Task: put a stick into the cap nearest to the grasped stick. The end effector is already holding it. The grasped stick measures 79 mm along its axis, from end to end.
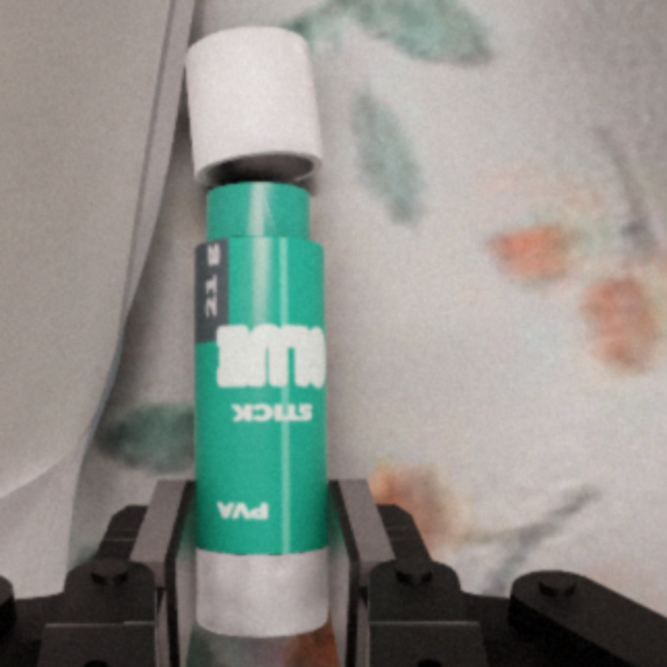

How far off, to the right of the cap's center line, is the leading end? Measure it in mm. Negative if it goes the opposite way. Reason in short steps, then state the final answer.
Leading end at (258,195), cap at (259,171)
Gap along the axis ≈ 4.0 mm
Pushed straight in, it lands at (256,174)
Its miss has a component of 3.7 px to the left
Scale that way ≈ 5.33 px/mm
Offset = 3.7 / 5.33 = 0.7 mm
Answer: -0.7

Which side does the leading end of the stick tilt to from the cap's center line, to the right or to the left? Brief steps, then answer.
Leading end at (258,195)
50 mm back along its center line: (260,465)
If it were straight, that would be at (286,463)
The difference has a component of 26.1 px to the left
At about 5.53 px/mm, that's 26.1 / 5.53 = 4.7 mm
Its back end leans asin(4.7 / 50) = 5° that way, so its leading end points to the right
Answer: Right
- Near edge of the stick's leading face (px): (256,181)
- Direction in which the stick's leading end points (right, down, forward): [-0.01, -0.99, 0.15]
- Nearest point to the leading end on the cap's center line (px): (261,192)
